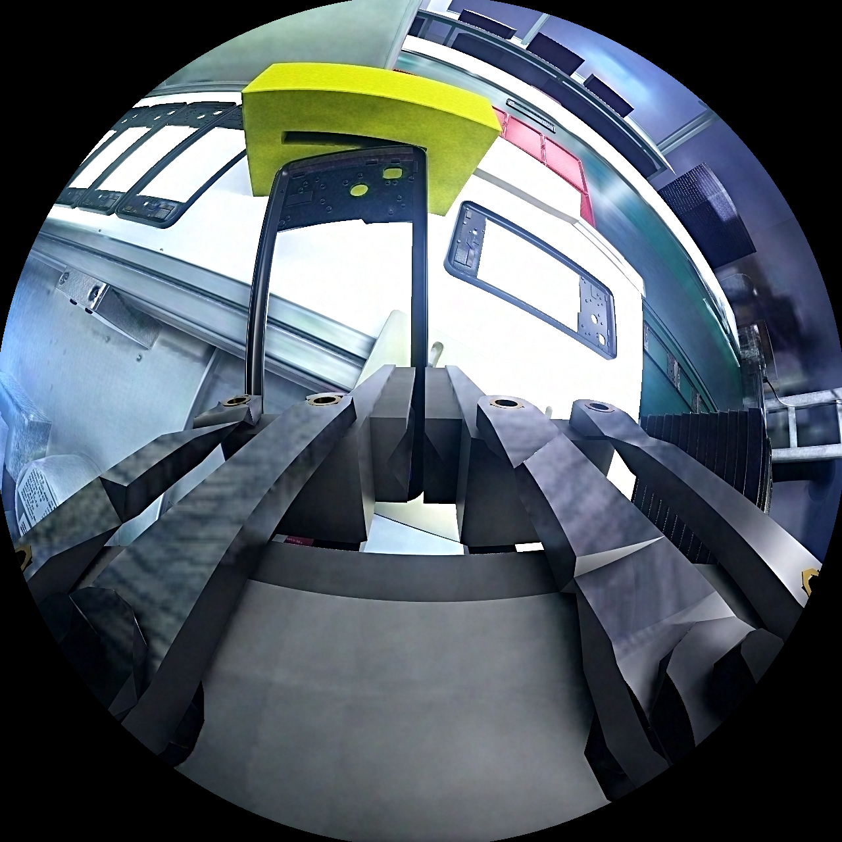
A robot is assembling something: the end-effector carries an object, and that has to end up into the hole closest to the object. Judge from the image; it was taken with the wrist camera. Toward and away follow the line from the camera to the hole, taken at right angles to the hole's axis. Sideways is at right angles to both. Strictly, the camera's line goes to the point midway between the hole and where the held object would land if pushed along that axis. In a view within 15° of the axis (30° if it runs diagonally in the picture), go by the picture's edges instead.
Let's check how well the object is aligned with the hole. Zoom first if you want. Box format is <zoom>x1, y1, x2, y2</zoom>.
<zoom>120, 90, 500, 470</zoom>
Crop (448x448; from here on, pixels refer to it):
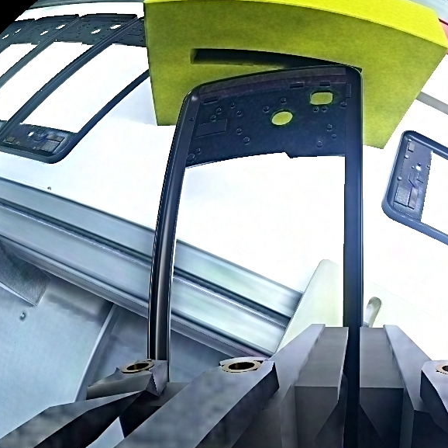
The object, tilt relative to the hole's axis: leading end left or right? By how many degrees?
3° left
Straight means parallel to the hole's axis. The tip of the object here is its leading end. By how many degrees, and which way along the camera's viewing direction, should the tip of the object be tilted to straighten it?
10° away from the camera
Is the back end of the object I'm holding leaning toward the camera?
No.
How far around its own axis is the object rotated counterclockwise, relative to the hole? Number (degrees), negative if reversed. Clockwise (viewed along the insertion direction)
19
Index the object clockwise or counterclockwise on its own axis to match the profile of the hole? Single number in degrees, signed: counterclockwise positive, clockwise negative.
-19
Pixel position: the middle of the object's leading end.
(271, 74)
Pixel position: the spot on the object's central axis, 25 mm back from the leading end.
(264, 111)
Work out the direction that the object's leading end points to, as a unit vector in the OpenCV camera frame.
[0.00, -1.00, -0.08]
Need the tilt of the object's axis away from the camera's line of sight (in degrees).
43
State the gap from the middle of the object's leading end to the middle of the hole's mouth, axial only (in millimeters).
16.7
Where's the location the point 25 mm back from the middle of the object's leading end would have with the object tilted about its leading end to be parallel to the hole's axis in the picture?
(263, 104)
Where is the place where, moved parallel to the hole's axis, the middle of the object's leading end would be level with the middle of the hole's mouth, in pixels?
(275, 57)
